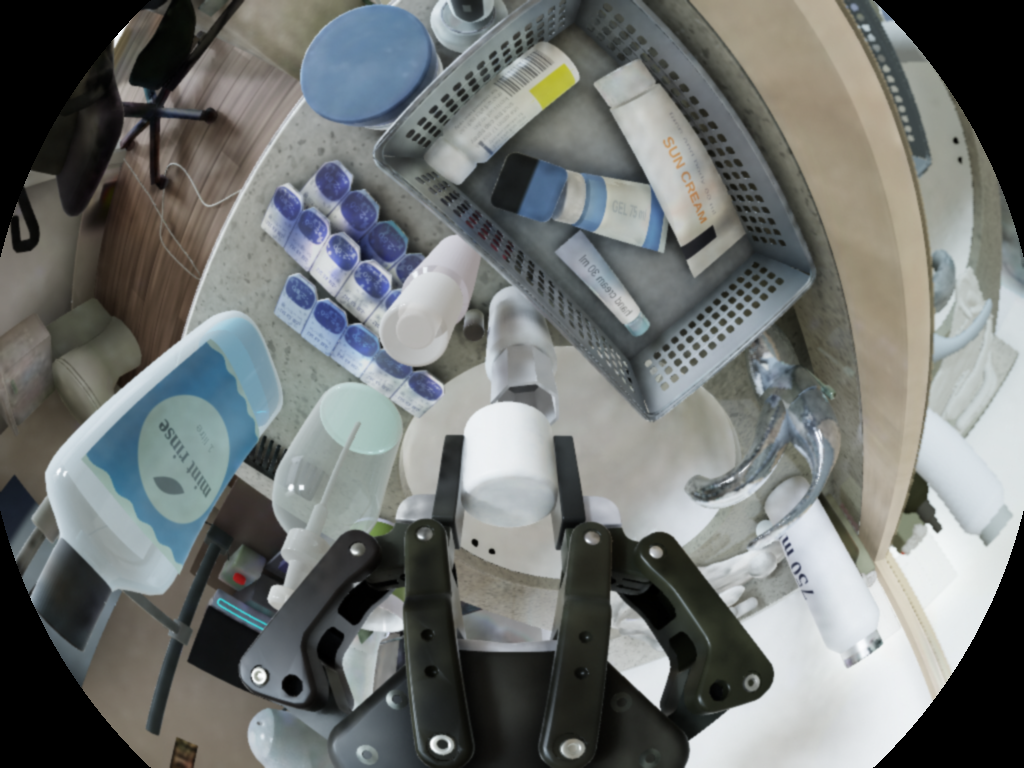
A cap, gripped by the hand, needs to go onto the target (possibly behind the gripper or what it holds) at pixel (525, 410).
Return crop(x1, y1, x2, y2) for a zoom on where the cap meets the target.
crop(430, 330, 620, 520)
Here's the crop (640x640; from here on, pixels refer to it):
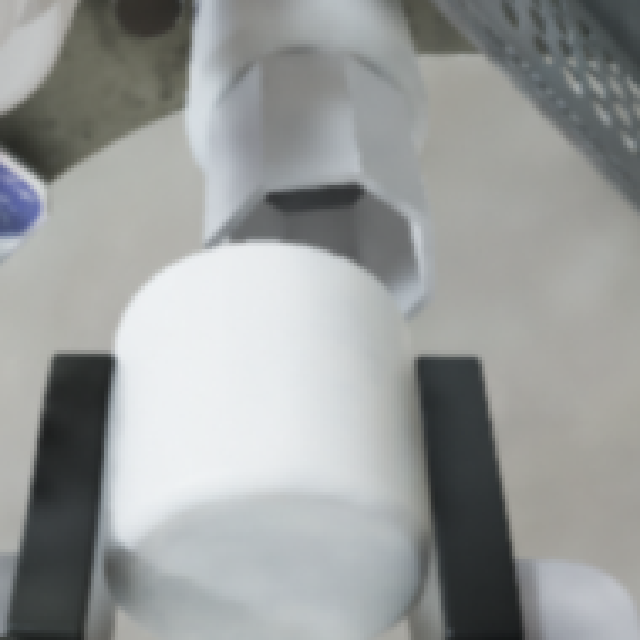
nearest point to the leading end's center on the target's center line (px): (325, 307)
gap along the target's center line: 6.8 mm
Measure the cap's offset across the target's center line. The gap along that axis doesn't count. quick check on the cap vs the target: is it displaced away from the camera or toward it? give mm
away from the camera, 5.3 mm
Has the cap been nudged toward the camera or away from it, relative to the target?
Away from it
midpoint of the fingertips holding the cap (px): (268, 409)
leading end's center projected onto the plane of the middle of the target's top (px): (261, 310)
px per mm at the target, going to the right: 8.4
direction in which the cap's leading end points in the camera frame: [-0.02, -0.59, 0.81]
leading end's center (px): (262, 346)
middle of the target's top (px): (322, 272)
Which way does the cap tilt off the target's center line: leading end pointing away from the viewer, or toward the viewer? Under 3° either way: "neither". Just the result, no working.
toward
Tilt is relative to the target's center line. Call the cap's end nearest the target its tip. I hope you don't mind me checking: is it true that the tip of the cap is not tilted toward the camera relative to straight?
No
